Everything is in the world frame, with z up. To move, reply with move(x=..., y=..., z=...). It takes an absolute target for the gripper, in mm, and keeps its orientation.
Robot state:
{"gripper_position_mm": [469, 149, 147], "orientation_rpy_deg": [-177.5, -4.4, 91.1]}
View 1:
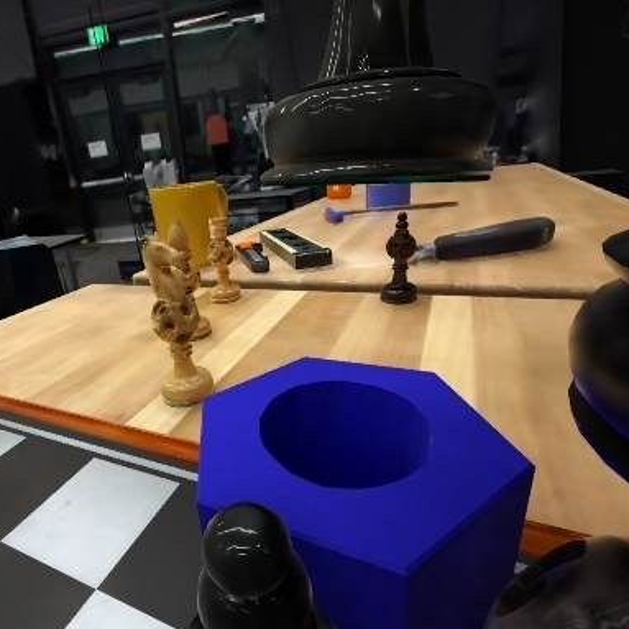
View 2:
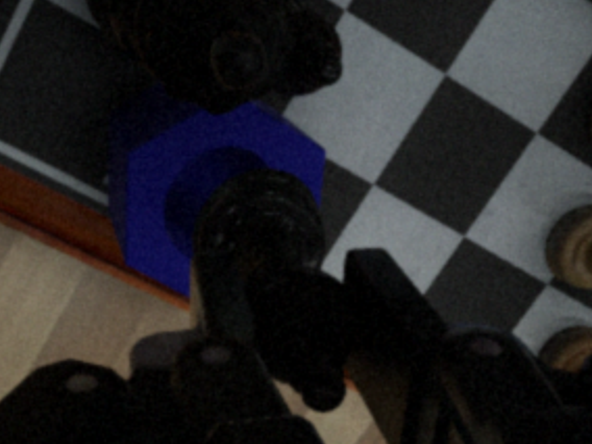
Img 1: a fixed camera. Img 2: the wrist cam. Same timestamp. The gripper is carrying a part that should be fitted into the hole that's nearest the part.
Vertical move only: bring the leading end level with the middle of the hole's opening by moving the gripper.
move(x=469, y=149, z=104)
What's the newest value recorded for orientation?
[-177.5, -4.4, 91.1]
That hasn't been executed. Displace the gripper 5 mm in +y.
move(x=469, y=154, z=147)
